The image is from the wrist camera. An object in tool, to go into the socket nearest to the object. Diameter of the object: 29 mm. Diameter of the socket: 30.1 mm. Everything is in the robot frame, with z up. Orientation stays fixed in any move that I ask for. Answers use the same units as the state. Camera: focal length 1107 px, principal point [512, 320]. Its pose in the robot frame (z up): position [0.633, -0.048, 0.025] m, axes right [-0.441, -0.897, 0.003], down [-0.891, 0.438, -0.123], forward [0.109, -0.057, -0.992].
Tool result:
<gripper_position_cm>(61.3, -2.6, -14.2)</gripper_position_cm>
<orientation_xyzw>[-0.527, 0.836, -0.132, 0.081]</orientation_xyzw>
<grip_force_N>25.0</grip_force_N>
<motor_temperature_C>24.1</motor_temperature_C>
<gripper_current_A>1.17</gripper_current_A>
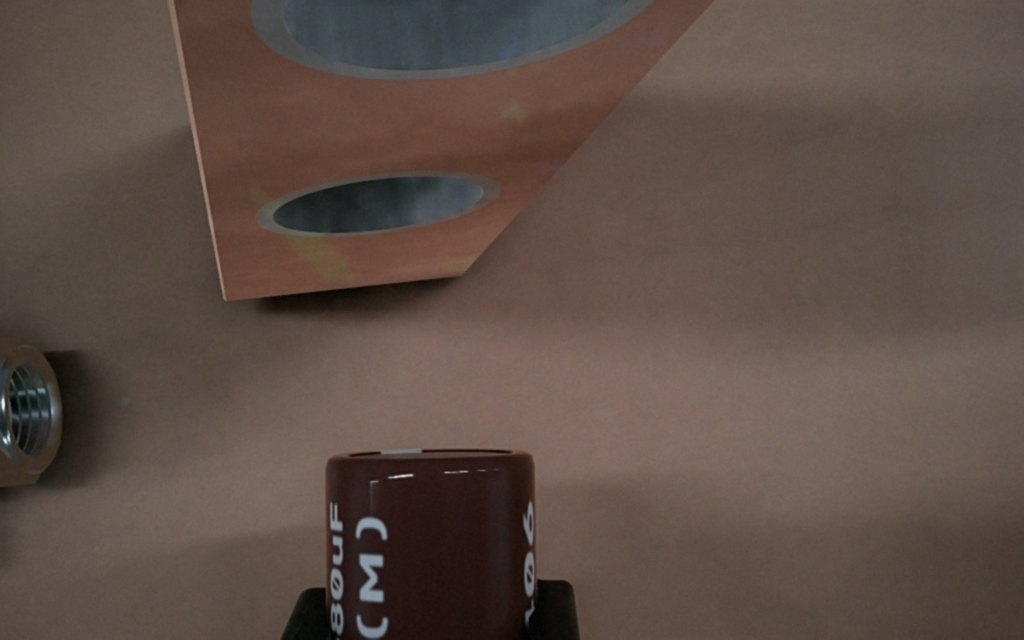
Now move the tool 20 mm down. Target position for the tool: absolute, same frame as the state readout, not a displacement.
(61.3, -2.6, -16.2)
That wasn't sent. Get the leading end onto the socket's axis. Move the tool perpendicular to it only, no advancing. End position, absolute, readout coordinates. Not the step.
(61.4, -2.4, -14.2)
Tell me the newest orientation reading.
[-0.527, 0.836, -0.132, 0.081]
